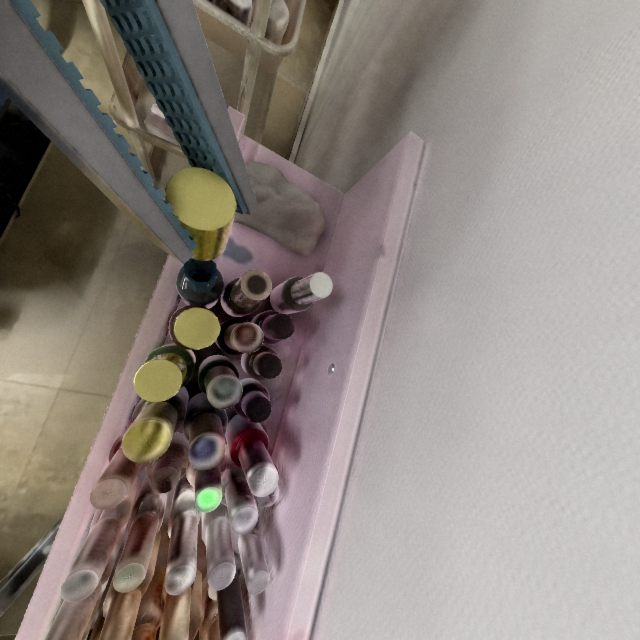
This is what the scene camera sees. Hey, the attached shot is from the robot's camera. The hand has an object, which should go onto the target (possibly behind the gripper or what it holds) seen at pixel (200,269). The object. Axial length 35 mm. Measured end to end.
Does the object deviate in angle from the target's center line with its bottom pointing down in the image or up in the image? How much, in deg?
1° down
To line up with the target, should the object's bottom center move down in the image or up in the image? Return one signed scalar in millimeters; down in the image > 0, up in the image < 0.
9.4
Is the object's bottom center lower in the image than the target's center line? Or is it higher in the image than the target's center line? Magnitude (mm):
9.4 mm higher
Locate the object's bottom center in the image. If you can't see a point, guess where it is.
(201, 237)
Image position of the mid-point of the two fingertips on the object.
(201, 216)
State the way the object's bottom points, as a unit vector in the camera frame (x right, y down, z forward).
[-0.42, 0.06, 0.91]
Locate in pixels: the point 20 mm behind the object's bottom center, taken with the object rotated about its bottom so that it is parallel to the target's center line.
(202, 219)
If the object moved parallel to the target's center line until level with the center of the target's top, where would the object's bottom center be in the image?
(201, 251)
